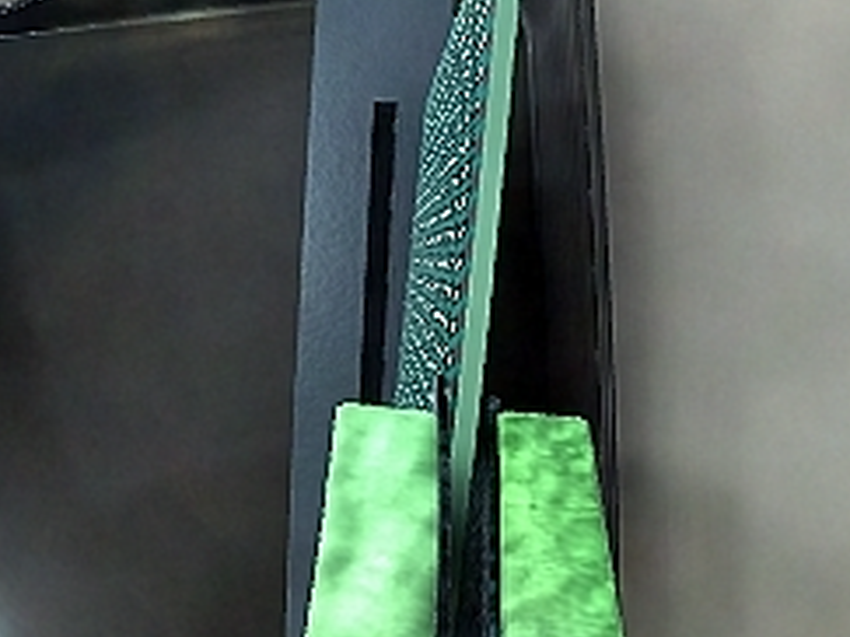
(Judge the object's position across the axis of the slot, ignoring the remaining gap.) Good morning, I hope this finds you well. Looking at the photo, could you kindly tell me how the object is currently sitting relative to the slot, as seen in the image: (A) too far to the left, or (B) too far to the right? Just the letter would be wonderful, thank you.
B

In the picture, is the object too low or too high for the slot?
It's too high in the picture.

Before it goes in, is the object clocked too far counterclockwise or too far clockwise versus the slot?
clockwise
